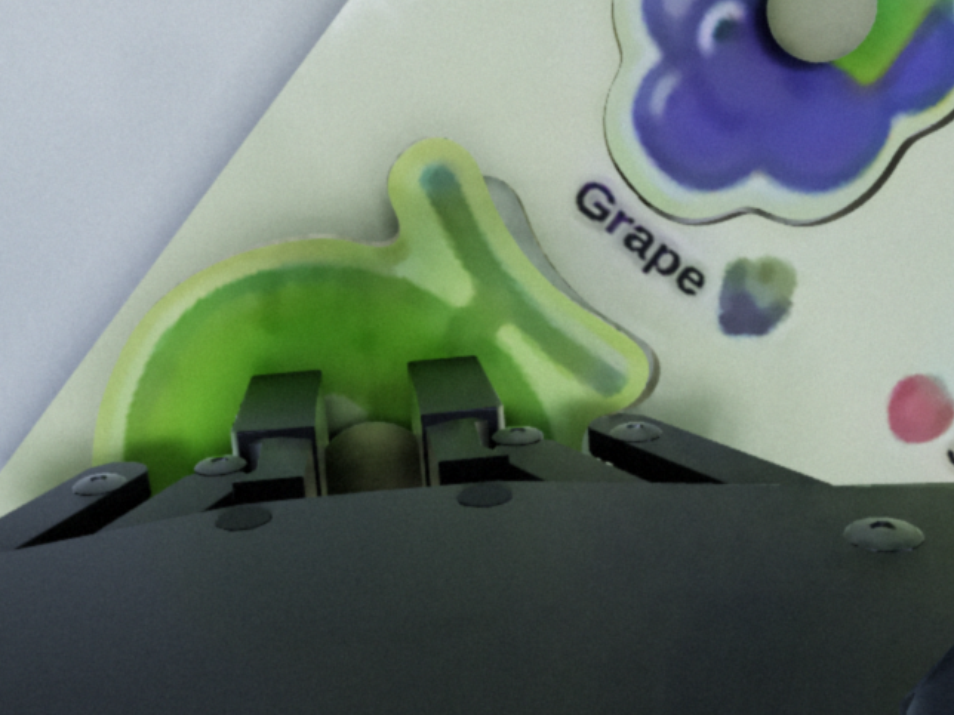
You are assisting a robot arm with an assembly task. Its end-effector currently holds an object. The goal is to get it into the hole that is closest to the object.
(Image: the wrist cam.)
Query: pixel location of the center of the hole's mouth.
(430, 422)
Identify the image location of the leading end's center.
(372, 422)
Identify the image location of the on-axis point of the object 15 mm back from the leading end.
(375, 463)
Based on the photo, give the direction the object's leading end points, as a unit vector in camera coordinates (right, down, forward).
[-0.06, -0.20, 0.98]
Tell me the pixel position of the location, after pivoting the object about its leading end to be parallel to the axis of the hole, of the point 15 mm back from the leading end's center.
(376, 459)
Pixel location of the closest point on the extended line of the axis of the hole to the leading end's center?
(447, 477)
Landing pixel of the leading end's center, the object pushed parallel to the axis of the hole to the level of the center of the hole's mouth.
(366, 375)
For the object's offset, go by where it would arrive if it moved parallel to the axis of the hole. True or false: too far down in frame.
False
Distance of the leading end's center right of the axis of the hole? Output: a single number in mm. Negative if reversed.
-8.3
